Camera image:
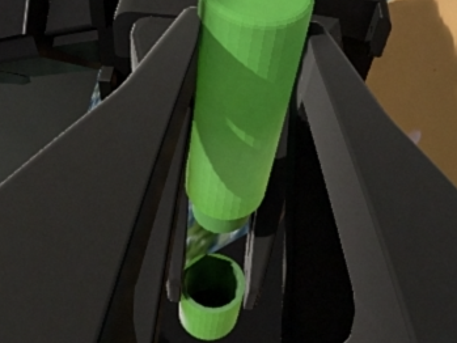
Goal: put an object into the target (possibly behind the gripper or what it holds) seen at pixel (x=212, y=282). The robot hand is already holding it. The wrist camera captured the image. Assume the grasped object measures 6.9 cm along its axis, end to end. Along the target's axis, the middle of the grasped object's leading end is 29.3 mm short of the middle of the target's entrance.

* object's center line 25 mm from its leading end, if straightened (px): (230, 147)
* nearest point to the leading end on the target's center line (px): (220, 233)
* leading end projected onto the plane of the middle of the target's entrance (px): (213, 260)

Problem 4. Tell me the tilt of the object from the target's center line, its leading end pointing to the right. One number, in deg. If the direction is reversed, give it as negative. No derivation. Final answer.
-1
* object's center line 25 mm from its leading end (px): (231, 147)
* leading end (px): (221, 208)
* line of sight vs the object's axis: 32°

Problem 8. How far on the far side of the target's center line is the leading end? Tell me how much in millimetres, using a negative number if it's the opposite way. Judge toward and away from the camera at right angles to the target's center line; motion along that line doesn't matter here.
7.1

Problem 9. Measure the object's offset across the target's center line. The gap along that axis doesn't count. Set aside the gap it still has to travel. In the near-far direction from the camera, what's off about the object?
It's too far from the camera.
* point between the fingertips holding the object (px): (250, 39)
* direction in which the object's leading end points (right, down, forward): [-0.10, 0.56, 0.82]
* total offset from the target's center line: 7.2 mm
